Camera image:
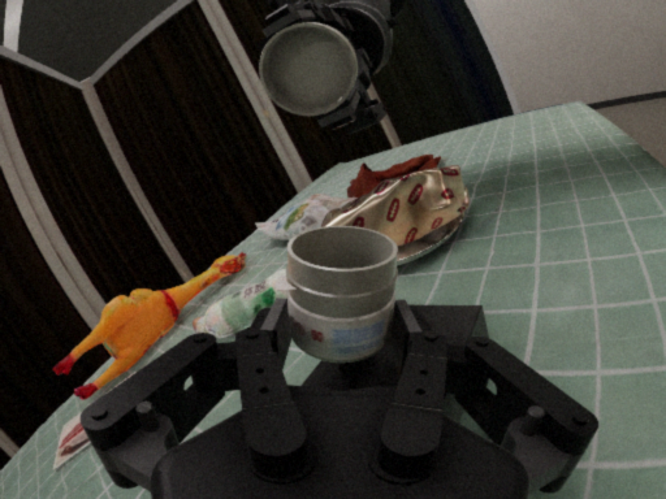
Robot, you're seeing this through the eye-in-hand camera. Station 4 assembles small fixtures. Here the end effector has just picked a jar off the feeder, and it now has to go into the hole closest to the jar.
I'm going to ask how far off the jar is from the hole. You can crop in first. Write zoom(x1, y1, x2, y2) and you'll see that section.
zoom(200, 200, 490, 490)
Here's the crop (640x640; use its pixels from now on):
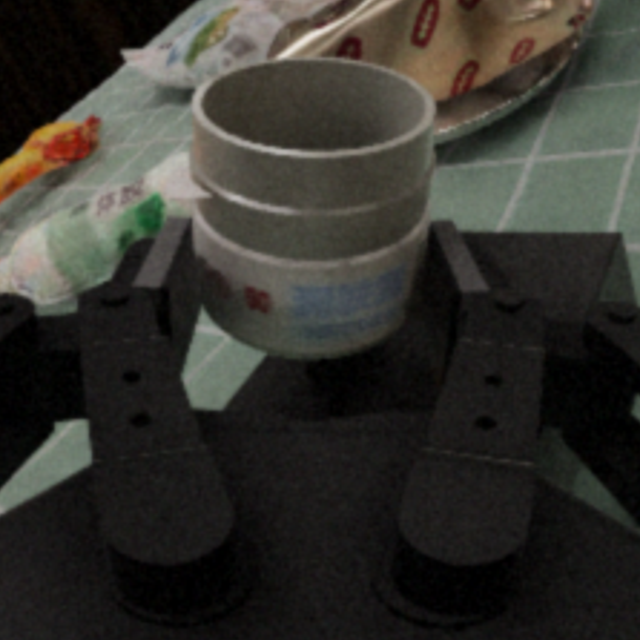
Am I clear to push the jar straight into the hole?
Not yet. Tilt the jar's top 24° to the left and 8° further from the camera, pivoting on its bottom. Move the jar 14.2 mm to the right and 5.0 mm nearer to the camera. Then slide it straight in.
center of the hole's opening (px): (406, 339)
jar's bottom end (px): (308, 290)
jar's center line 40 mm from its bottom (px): (313, 127)
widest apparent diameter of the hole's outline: 220 px
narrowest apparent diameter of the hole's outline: 143 px
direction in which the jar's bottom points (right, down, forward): [-0.01, 0.91, 0.41]
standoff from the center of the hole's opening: 21.8 mm
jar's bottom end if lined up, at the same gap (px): (372, 271)
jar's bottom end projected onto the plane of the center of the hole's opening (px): (346, 355)
